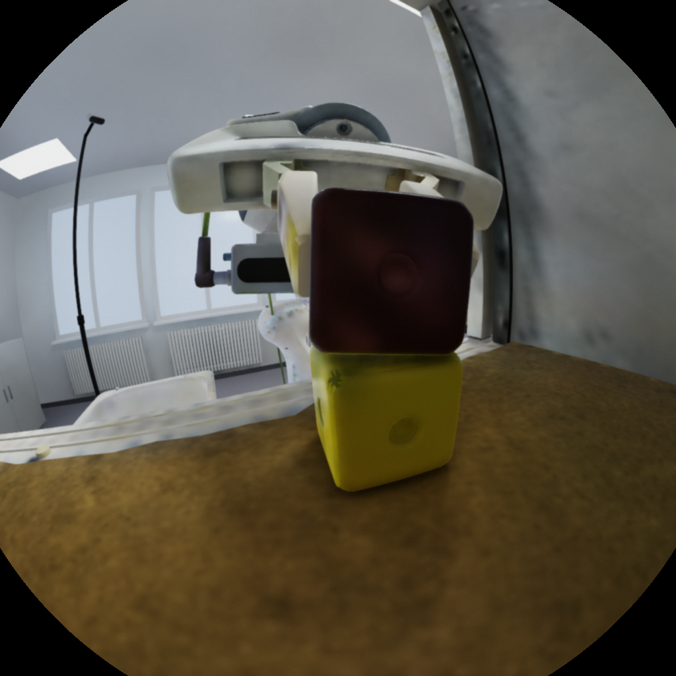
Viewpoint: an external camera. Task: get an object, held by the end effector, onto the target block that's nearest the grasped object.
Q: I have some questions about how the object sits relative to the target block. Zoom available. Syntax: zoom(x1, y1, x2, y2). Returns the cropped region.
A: zoom(310, 140, 560, 390)
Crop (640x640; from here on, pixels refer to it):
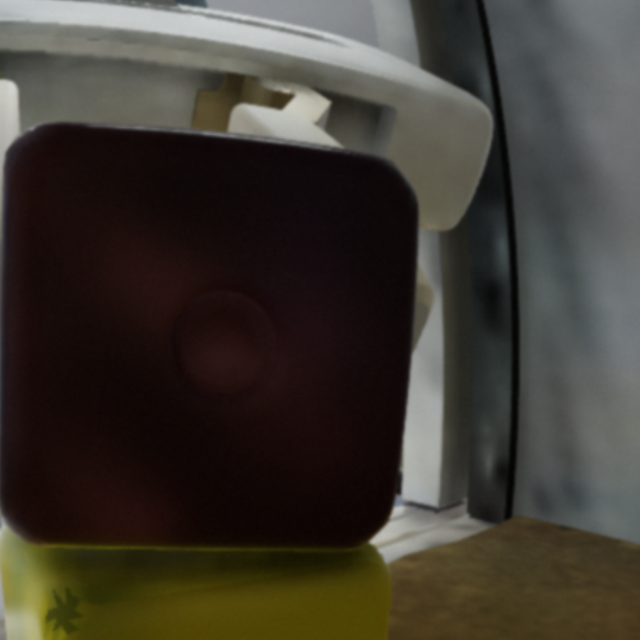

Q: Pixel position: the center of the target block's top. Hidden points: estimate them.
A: [177, 523]

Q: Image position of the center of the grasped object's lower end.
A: [174, 503]

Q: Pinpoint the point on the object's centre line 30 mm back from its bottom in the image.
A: [189, 219]

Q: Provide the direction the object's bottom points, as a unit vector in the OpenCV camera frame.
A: [-0.03, 0.96, 0.27]

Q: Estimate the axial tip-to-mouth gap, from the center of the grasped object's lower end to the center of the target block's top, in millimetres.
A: 2 mm

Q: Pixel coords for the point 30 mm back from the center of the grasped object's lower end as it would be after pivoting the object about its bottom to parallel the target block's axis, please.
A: [166, 220]

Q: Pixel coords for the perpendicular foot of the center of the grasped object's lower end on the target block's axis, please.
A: [177, 502]

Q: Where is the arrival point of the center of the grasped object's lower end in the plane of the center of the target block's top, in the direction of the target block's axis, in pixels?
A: [175, 523]

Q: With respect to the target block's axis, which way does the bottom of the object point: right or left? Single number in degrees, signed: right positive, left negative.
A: -4.6

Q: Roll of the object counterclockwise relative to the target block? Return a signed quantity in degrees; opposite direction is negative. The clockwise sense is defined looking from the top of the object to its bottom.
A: -12.0

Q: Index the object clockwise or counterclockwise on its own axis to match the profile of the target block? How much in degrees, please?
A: Counterclockwise, 12.0°

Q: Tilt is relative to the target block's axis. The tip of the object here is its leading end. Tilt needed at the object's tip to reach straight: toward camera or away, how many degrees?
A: Toward, 1.6°

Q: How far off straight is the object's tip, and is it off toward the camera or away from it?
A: 1.6°, away from the camera

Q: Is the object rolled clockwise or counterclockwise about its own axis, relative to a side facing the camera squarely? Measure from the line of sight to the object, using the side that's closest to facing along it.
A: Counterclockwise

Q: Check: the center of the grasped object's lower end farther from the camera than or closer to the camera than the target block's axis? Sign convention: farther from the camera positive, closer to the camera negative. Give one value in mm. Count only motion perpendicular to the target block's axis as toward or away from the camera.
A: 0
